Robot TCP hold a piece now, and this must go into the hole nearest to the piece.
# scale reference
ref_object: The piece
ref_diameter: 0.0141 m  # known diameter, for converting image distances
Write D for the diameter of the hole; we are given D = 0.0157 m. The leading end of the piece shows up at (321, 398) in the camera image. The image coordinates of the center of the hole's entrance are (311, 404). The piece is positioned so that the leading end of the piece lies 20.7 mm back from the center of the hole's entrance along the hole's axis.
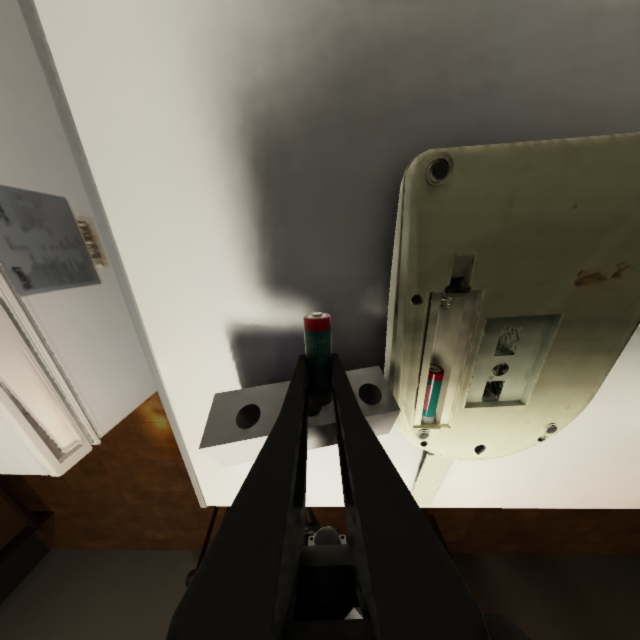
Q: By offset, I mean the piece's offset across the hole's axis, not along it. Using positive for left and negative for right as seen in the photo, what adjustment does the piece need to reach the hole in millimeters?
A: +7 mm

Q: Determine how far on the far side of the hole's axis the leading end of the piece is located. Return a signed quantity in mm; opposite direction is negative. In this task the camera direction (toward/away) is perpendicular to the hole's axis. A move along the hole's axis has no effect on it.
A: -7

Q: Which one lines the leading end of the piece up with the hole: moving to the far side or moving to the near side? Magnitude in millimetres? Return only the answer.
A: far side, 7 mm

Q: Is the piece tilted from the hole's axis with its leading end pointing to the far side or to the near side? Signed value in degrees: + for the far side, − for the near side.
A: -24

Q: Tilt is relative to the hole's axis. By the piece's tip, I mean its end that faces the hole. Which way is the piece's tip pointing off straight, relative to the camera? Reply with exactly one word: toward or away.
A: toward

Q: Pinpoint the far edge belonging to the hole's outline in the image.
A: (309, 393)

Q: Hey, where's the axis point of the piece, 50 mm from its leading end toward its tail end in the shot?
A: (316, 314)

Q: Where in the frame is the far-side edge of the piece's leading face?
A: (319, 390)

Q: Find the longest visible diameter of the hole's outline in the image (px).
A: 24 px

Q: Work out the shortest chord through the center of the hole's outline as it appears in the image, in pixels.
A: 22 px

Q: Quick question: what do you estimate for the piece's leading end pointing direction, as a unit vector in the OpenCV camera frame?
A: [0.04, 0.96, 0.28]

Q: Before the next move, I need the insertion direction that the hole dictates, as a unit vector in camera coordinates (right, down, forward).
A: [0.05, 0.76, 0.65]

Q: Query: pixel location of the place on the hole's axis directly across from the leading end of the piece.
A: (308, 388)

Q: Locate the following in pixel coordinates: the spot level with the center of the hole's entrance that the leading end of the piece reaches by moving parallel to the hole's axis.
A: (322, 413)
